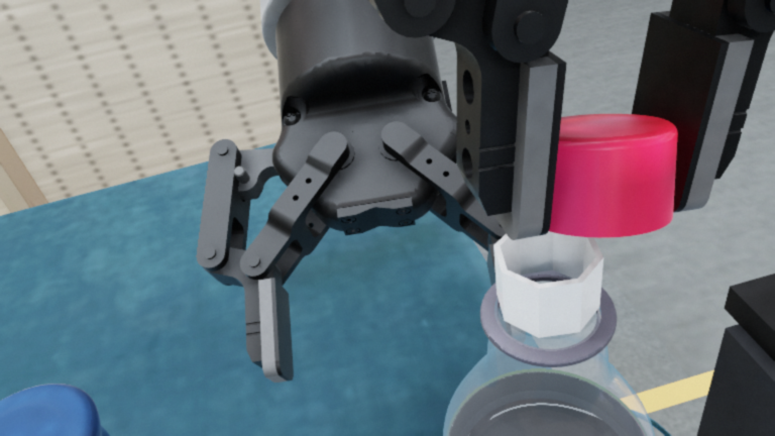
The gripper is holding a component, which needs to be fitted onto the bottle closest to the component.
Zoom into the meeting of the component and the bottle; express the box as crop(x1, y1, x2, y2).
crop(375, 0, 775, 400)
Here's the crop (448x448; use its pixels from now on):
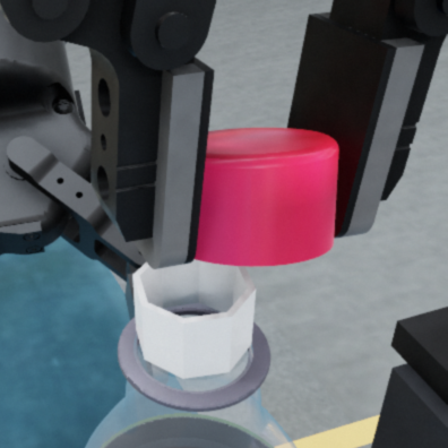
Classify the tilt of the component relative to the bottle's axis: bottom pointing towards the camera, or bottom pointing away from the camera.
Towards
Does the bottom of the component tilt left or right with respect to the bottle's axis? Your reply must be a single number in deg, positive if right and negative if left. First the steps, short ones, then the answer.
Bottom at (247, 239)
10 mm back along its center line: (248, 188)
If it were straight, that would be at (250, 195)
The difference has a component of 1.7 px left
At about 5.73 px/mm, that's 1.7 / 5.73 = 0.3 mm
Its tail end leans asin(0.3 / 10) = 2° that way, so its bottom points right
Answer: 2
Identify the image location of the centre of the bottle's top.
(192, 281)
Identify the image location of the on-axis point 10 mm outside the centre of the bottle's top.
(192, 243)
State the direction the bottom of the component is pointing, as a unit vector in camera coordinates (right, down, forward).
[0.09, 0.95, 0.31]
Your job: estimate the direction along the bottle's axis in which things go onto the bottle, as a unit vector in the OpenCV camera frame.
[0.15, 0.78, 0.60]
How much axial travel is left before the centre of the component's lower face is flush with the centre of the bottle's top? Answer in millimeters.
11.2 mm
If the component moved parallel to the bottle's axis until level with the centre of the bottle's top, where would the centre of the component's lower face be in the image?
(244, 283)
